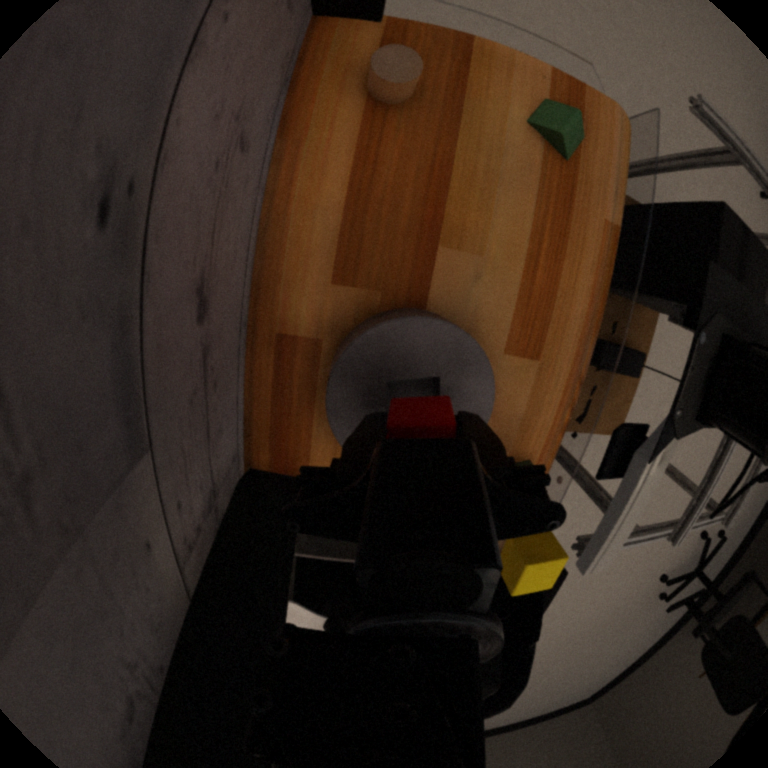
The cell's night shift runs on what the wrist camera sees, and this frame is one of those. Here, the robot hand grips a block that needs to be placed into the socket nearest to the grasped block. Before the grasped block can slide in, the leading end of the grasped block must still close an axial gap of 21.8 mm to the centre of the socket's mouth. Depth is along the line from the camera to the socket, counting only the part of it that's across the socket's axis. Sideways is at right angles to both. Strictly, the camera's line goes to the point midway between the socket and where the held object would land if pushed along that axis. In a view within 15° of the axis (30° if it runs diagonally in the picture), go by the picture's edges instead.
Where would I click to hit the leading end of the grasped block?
(421, 421)

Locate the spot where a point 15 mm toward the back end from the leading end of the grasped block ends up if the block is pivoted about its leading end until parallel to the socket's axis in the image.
(427, 435)

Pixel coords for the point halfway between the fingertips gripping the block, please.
(421, 430)

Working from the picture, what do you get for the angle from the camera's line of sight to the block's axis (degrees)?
30°

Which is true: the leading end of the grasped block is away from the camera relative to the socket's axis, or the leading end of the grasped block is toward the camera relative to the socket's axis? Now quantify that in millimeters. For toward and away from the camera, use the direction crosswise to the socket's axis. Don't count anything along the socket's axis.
0 mm

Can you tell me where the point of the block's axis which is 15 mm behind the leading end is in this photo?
(421, 436)

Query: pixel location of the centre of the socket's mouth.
(413, 403)

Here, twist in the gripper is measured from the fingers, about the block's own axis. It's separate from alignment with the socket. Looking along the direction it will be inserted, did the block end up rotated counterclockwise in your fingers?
Yes

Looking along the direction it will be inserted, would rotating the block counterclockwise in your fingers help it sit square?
No

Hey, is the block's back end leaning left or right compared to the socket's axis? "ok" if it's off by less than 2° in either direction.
left

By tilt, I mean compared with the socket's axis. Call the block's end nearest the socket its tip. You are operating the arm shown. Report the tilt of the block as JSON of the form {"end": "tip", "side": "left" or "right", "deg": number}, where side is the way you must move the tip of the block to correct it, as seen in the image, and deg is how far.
{"end": "tip", "side": "left", "deg": 11}
